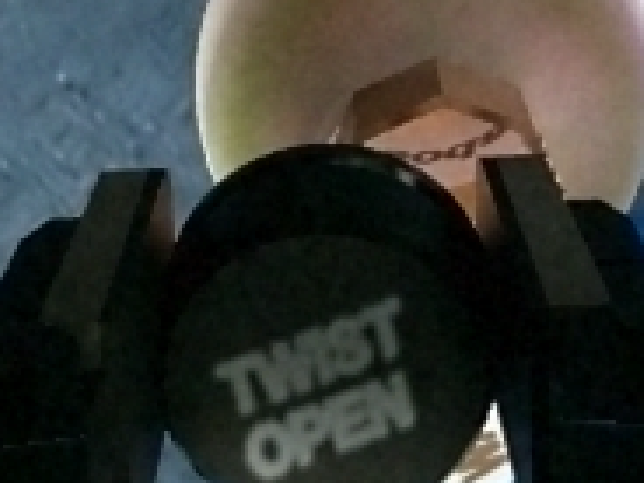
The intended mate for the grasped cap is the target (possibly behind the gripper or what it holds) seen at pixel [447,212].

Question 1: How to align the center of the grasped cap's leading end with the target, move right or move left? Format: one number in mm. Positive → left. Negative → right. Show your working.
Leading end at [328, 294], target at [447, 212]
Gap along the axis ≈ 15.0 mm
Pushed straight on, it lands at [328, 232]
Its miss has a component of 120.0 px left
Scale that way ≈ 9.02 px/mm
Offset = 120.0 / 9.02 = 13.3 mm
=> -13.3

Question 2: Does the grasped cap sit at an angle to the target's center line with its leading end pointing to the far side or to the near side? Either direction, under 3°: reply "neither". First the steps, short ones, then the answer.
Leading end at [328, 294]
10 mm back along its center line: [329, 344]
If it were straight, that would be at [328, 342]
The difference has a component of 2.3 px to the far side
At about 9.73 px/mm, that's 2.3 / 9.73 = 0.2 mm
Its back end leans asin(0.2 / 10) = 1° that way, so its leading end points to the near side
=> neither

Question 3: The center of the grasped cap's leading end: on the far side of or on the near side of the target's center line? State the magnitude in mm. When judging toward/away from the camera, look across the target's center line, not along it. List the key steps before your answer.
Leading end at [328, 294], target at [447, 212]
Gap along the axis ≈ 15.0 mm
Pushed straight on, it lands at [328, 232]
Its miss has a component of 10.1 px to the far side
Scale that way ≈ 8.44 px/mm
Offset = 10.1 / 8.44 = 1.2 mm
=> 1.2 mm to the far side
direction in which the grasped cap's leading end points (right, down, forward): [0.01, -0.22, 0.97]
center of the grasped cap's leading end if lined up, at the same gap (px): [458, 271]
